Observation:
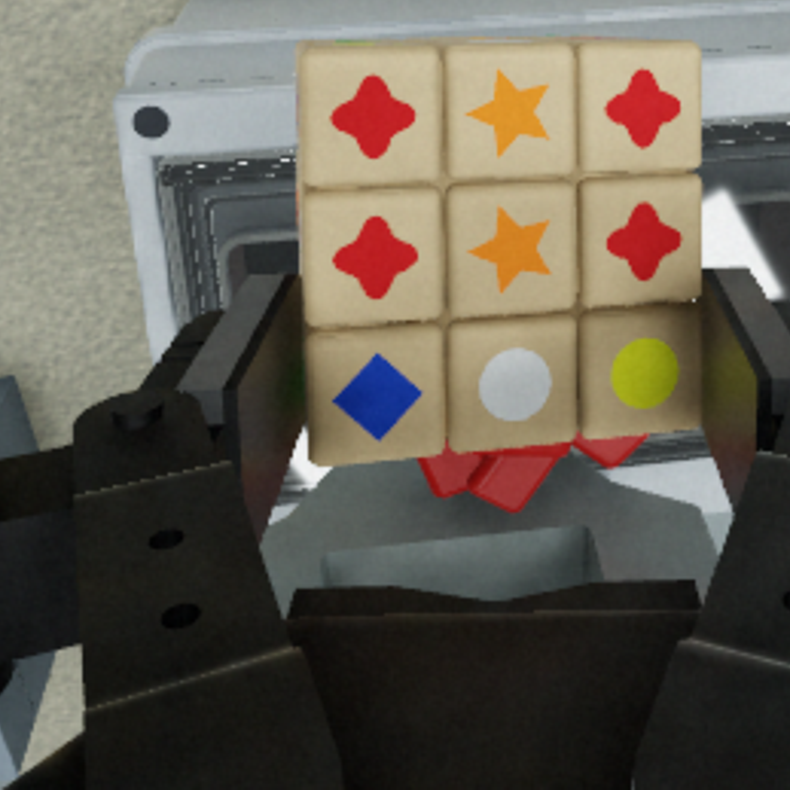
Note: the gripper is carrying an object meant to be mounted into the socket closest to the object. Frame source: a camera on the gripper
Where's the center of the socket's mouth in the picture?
(469, 652)
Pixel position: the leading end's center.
(479, 385)
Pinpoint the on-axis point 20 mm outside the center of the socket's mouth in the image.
(467, 567)
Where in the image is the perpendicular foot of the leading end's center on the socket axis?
(461, 360)
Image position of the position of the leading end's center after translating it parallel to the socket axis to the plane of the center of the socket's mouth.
(485, 683)
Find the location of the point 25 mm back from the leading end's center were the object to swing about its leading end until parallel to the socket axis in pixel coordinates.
(476, 243)
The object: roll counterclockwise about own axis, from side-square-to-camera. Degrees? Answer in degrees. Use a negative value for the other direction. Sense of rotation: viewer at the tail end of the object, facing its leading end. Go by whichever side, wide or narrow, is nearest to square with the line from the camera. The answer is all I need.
10
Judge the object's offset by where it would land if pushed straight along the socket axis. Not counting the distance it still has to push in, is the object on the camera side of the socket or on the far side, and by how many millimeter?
On the camera side, 6.5 mm.
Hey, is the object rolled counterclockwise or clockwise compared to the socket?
counterclockwise
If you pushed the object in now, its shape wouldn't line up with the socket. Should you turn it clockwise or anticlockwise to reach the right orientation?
Turn it clockwise.
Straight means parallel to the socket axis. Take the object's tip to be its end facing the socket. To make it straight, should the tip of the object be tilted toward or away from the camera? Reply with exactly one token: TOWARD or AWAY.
AWAY
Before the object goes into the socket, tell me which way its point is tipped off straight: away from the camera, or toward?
Toward
